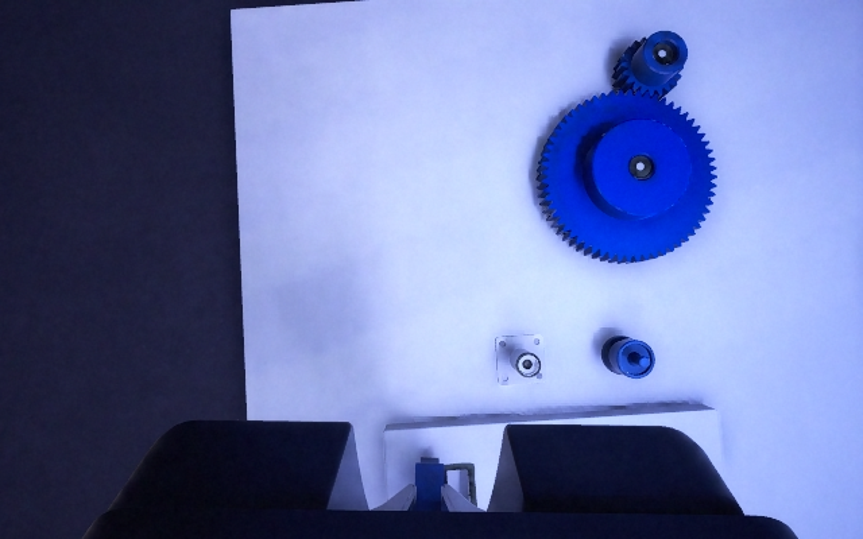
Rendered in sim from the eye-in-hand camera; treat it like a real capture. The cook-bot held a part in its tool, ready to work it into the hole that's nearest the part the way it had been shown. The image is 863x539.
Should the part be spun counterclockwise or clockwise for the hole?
Counterclockwise
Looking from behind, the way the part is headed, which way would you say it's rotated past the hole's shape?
Clockwise.
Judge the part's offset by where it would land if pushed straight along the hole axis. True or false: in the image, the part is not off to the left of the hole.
False
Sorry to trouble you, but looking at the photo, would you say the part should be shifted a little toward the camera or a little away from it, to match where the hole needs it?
away
